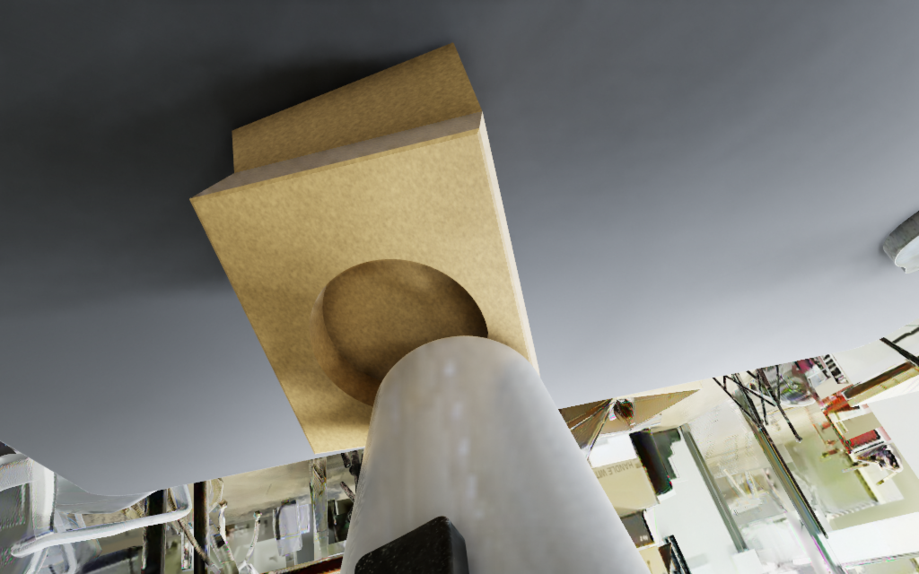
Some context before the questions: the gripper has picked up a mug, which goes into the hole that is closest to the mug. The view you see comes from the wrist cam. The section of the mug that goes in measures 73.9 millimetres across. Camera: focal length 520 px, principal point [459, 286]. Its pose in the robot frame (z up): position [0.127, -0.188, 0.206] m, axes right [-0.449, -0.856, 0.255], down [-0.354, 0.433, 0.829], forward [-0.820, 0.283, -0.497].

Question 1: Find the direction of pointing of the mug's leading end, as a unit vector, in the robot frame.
[-0.59, 0.18, -0.79]

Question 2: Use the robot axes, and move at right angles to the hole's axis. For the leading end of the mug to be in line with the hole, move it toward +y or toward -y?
+y

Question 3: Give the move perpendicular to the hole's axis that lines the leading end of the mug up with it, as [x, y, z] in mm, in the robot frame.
[29.5, 8.6, -22.0]

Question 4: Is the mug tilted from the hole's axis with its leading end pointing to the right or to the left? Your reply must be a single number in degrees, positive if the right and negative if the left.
-8

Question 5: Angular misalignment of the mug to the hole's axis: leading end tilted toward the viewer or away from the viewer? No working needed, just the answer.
away

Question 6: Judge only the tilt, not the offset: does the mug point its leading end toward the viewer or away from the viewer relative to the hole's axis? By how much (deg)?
away, 7°

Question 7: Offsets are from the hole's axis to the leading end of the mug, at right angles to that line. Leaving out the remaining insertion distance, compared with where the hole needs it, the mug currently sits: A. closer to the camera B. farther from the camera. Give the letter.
B

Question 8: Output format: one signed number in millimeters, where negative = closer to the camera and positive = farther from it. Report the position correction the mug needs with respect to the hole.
-22.0

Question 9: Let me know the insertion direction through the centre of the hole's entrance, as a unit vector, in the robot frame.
[-0.60, 0.00, -0.80]
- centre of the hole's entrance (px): [398, 341]
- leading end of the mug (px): [460, 410]
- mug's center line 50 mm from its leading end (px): [474, 498]
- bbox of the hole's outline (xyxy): [309, 259, 488, 412]
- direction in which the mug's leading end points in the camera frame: [-0.09, -0.36, 0.93]
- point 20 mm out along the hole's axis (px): [389, 370]
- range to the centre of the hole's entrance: 21.8 cm
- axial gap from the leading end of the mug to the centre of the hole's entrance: 9.1 mm
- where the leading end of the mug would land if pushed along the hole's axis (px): [461, 396]
